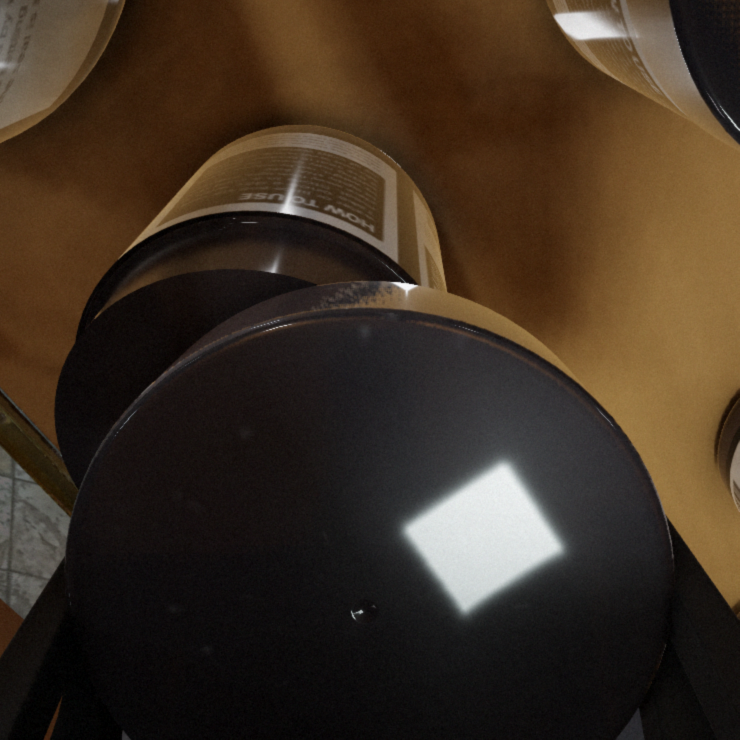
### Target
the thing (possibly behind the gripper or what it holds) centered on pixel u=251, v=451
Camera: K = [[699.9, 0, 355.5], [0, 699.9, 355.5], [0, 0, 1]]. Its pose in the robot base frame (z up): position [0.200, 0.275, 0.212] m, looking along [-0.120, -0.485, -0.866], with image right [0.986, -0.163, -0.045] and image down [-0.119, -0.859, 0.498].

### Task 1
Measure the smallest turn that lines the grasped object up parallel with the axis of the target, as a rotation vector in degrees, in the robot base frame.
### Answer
[14, -3, 0]
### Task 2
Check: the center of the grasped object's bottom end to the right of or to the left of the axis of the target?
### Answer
Right
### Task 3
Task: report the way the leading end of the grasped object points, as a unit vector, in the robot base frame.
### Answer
[-0.05, -0.25, -0.97]
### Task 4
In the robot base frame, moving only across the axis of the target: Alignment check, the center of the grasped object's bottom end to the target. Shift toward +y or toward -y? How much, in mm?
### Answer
4 mm +y
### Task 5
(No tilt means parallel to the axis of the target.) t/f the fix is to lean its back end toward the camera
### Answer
false
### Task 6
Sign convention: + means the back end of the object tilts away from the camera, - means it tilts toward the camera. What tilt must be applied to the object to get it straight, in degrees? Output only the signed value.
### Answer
+14.4
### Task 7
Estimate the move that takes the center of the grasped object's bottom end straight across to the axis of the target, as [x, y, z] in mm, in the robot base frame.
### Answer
[-24.9, 4.4, 0.0]
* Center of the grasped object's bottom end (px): (367, 529)
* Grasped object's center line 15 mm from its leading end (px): (366, 575)
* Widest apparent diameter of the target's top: 398 px
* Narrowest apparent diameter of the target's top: 312 px
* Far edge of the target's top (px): (237, 587)
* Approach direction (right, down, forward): [0.05, -0.50, 0.87]
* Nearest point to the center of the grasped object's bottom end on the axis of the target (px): (231, 524)
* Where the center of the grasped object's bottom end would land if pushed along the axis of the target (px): (371, 456)
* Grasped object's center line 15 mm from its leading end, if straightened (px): (365, 594)
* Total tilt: 14.6°
